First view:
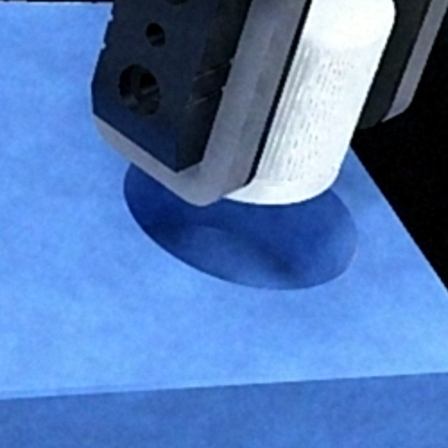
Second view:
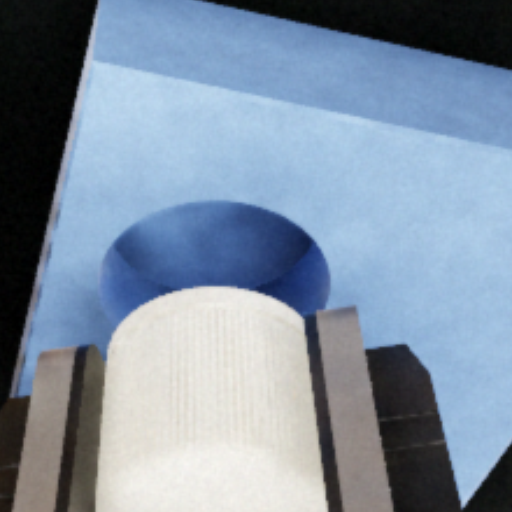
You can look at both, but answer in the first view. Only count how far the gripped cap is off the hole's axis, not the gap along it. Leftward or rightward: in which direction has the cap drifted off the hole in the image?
Leftward
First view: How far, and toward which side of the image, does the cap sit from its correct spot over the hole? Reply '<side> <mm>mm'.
left 4.3mm
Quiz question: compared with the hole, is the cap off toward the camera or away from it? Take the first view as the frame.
Away from it
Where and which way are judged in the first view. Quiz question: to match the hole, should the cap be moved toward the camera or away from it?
Toward it
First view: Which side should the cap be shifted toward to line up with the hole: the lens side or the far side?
the lens side
